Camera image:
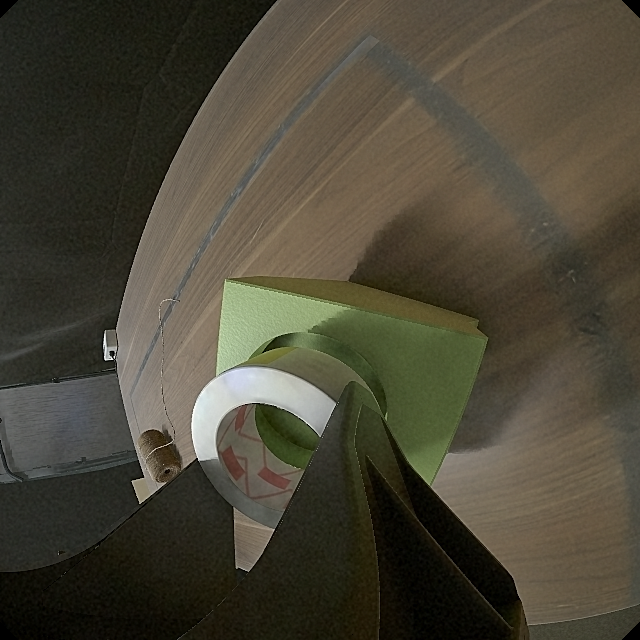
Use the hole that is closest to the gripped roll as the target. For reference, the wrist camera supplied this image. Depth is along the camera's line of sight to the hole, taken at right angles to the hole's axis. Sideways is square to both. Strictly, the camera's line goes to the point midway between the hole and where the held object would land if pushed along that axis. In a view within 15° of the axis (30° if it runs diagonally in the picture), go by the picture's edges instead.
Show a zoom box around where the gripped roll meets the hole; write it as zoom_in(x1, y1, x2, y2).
zoom_in(140, 230, 390, 480)
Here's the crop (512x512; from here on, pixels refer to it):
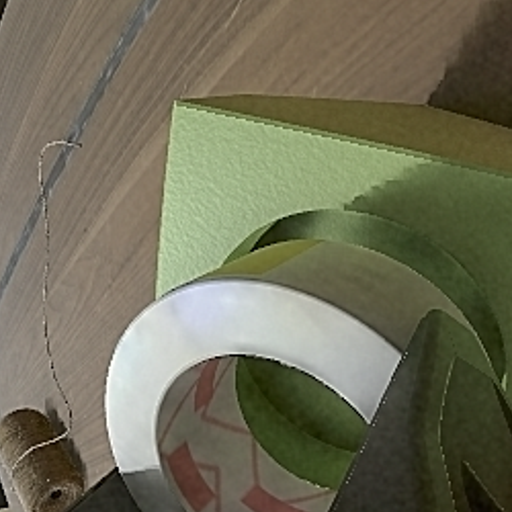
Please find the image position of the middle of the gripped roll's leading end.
(330, 403)
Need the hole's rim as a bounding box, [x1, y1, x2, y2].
[201, 209, 506, 494]
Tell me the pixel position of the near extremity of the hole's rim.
(426, 236)
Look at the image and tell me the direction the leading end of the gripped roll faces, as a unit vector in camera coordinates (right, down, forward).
[0.31, -0.12, 0.94]
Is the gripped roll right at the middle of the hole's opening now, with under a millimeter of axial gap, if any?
No
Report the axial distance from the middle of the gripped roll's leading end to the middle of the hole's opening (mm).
10.0
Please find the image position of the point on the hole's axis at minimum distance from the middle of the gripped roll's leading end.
(328, 388)
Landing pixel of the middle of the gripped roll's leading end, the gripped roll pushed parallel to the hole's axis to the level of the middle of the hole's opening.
(344, 380)
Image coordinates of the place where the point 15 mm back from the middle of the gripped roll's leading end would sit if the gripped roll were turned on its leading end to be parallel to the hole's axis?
(304, 443)
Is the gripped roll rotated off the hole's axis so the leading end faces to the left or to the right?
Right
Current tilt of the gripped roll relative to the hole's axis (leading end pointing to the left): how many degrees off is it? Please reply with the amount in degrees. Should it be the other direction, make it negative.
-4
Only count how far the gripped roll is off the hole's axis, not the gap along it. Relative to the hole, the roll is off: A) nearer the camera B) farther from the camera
B
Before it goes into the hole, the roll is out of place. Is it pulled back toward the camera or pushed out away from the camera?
Pushed out
